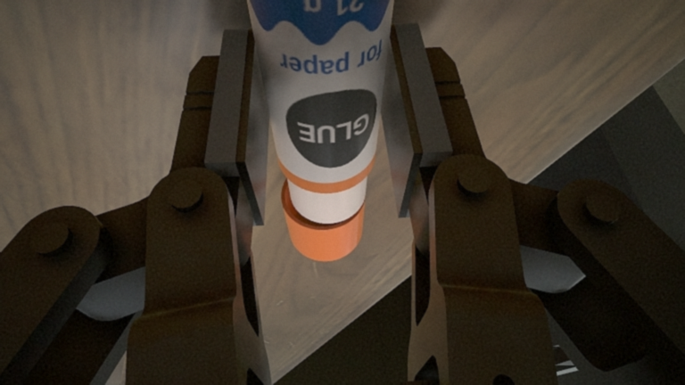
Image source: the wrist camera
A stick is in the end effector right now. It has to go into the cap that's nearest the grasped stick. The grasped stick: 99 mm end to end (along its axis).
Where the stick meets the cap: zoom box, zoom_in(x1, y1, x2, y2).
zoom_in(150, 0, 520, 370)
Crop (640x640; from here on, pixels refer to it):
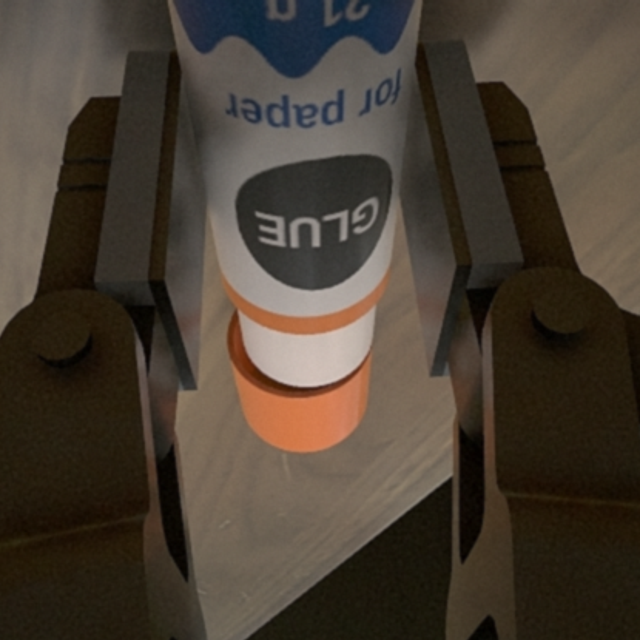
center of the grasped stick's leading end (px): (307, 329)
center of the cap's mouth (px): (299, 333)
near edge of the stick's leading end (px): (311, 387)
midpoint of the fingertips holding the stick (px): (300, 137)
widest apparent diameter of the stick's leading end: 131 px
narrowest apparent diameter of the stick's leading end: 109 px
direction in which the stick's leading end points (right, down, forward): [-0.01, 0.54, 0.84]
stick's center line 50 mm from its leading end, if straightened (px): (295, 122)
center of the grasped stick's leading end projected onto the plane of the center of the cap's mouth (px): (308, 334)

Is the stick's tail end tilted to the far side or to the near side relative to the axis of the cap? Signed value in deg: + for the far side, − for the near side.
-1
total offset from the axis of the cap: 2 mm
